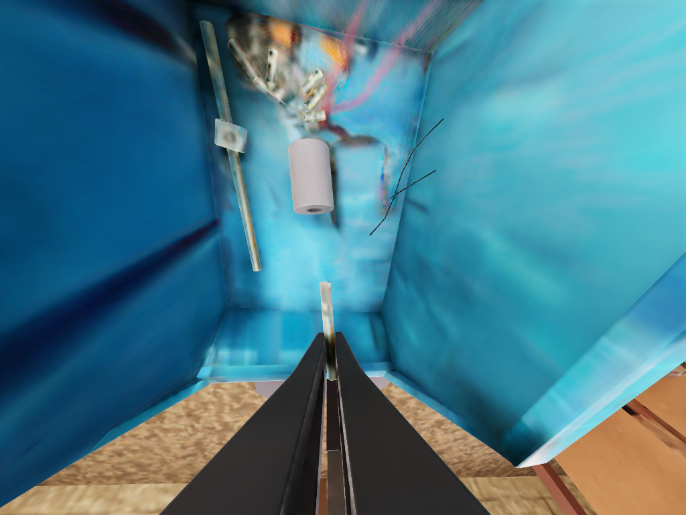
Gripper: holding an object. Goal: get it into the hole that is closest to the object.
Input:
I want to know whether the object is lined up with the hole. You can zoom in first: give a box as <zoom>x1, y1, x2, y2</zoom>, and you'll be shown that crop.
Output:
<zoom>240, 150, 430, 340</zoom>
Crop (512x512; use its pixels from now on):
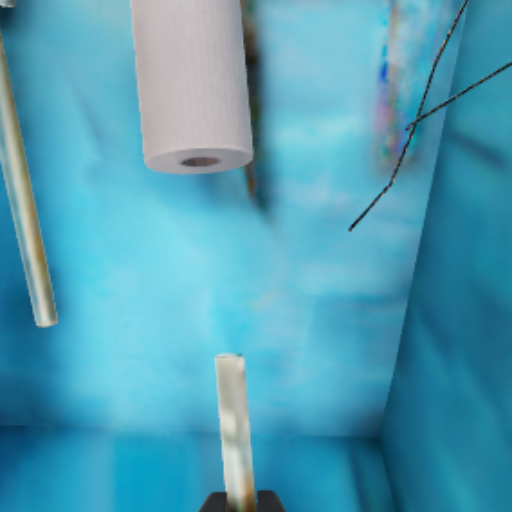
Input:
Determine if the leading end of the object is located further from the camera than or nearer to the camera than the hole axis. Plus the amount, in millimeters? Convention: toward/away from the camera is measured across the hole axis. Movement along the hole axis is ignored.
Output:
5.2 mm further
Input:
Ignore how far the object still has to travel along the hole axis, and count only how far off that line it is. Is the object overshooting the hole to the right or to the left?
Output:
right
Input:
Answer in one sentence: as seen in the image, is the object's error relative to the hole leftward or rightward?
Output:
Its error is rightward.
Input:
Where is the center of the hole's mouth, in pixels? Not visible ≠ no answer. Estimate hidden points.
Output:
(199, 162)
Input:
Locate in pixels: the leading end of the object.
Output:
(229, 354)
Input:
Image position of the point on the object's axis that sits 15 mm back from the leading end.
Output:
(235, 437)
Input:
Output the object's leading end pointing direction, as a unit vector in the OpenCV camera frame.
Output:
[-0.08, -1.00, 0.01]
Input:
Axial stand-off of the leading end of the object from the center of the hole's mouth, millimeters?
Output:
33.7 mm
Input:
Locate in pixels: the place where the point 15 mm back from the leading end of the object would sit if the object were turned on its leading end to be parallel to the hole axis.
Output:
(236, 437)
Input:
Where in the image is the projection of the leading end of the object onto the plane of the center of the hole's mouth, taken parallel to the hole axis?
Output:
(212, 168)
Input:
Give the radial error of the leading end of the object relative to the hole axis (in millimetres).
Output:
5.6
